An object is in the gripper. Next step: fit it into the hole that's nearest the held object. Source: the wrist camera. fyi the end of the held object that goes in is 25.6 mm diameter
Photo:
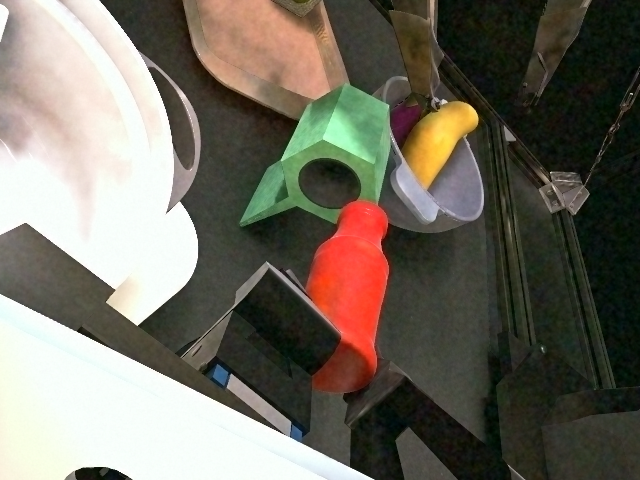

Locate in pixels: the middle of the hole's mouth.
[329, 184]

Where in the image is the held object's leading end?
[363, 219]

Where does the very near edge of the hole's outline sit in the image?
[335, 161]

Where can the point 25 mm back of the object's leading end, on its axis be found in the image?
[353, 257]

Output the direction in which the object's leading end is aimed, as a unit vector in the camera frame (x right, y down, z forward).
[0.23, -0.63, 0.74]

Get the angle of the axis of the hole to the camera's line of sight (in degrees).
40.2

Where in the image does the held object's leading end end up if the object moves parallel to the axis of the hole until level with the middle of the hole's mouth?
[370, 190]

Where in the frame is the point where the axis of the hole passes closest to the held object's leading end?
[319, 212]

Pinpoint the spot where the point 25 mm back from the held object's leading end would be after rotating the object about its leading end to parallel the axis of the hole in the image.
[353, 261]

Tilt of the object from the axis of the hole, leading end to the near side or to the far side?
far side

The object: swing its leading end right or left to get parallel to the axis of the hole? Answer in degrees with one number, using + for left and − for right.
1.3

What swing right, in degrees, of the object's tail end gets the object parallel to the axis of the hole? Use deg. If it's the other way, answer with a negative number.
1.3
